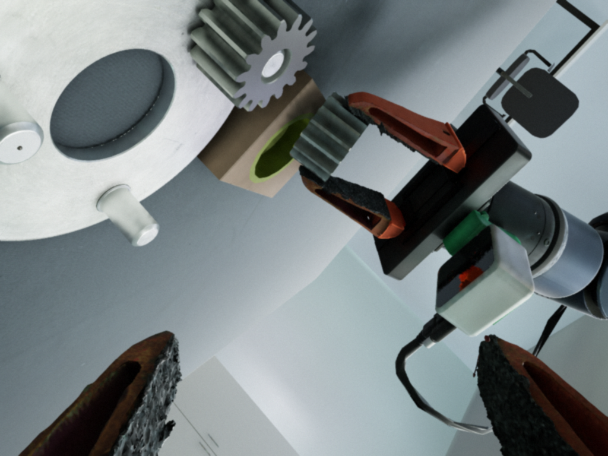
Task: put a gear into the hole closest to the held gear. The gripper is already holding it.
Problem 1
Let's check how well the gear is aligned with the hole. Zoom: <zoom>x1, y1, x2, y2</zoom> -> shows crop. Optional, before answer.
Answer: <zoom>230, 0, 460, 230</zoom>
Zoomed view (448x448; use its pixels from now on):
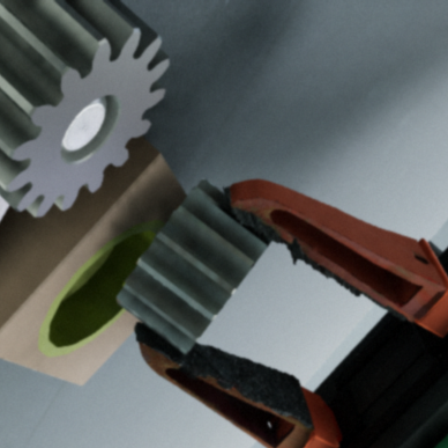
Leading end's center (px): (159, 241)
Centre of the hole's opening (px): (105, 291)
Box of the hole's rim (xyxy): [48, 230, 160, 347]
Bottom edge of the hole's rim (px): (54, 346)
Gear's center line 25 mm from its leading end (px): (230, 294)
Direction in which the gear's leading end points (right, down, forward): [-0.80, -0.60, -0.03]
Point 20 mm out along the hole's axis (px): (151, 336)
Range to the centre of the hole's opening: 27.4 cm
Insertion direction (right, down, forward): [-0.68, -0.70, 0.20]
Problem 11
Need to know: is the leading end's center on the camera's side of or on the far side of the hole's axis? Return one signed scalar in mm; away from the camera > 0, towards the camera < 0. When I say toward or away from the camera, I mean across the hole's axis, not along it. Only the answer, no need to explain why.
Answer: -14
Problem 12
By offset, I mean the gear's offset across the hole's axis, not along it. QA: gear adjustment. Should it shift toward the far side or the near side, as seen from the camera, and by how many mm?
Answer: Far side, 14 mm
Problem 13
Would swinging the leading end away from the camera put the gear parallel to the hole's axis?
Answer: Yes
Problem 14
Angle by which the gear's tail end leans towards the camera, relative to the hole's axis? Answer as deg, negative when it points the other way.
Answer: -14.6
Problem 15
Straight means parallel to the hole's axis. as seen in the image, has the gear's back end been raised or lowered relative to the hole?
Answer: it's been raised.
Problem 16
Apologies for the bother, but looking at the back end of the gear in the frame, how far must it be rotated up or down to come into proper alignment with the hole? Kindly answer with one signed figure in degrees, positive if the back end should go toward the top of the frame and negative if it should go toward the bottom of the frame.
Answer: -7.1°
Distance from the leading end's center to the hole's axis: 26 mm
